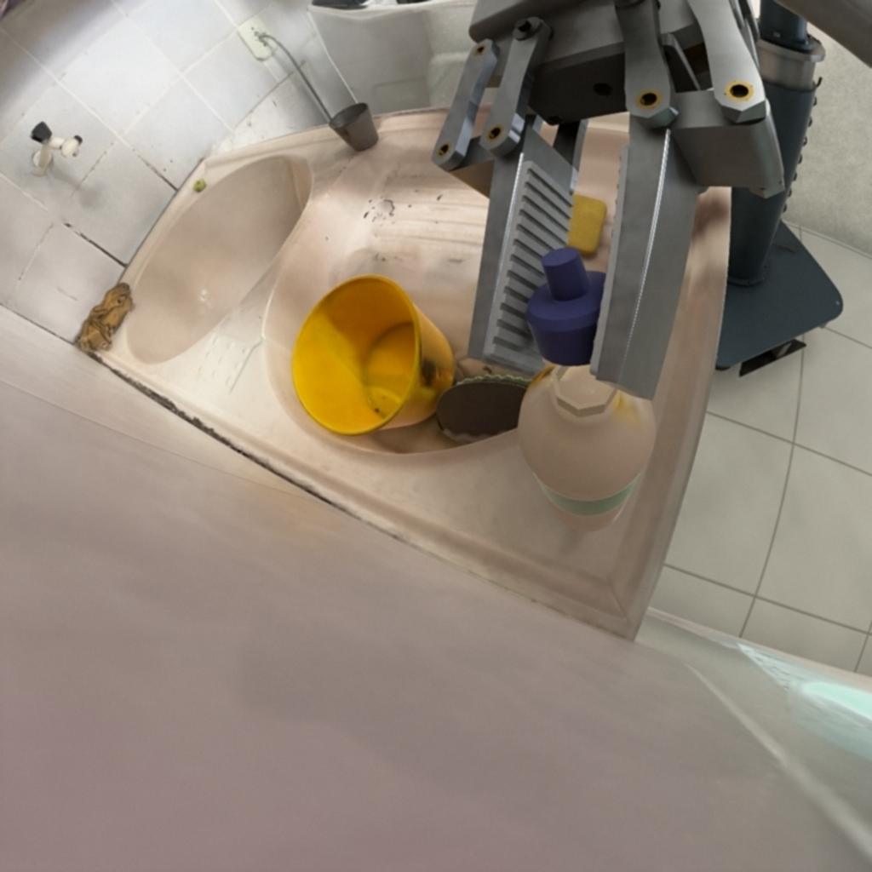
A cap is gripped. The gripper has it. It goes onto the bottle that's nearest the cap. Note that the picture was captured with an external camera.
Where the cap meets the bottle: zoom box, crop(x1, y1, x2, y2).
crop(460, 230, 690, 460)
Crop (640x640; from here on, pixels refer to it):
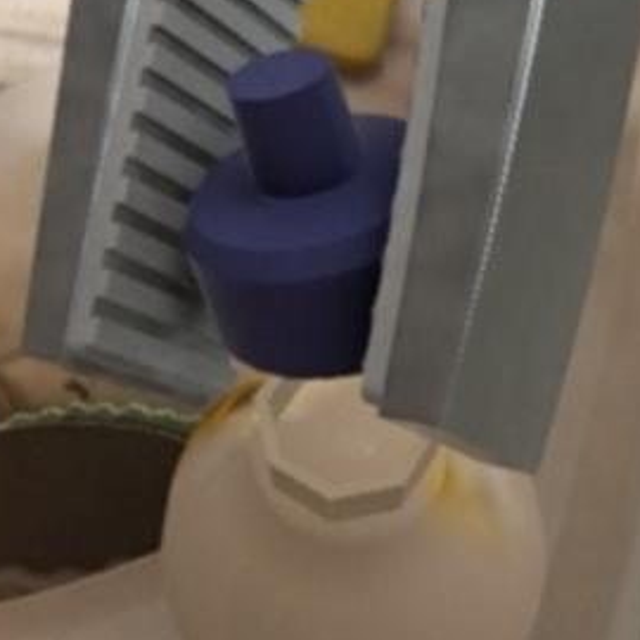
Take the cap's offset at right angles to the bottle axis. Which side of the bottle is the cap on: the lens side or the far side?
the far side
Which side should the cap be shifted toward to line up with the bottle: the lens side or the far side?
the lens side
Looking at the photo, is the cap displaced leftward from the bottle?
No
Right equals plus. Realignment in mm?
-0.9 mm
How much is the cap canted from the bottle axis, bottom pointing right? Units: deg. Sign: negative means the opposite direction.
10
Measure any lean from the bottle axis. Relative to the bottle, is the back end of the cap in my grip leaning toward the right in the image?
No
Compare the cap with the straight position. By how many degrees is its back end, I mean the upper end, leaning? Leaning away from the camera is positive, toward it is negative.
+24°
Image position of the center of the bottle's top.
[345, 411]
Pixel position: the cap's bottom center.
[347, 290]
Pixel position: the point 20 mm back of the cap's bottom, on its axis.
[285, 94]
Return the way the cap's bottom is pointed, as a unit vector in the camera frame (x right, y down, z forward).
[0.43, 0.66, 0.62]
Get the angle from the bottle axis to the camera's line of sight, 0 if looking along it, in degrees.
25 degrees
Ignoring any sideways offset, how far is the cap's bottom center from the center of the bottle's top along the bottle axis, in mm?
20.3 mm
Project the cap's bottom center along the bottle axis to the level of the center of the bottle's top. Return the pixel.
[353, 390]
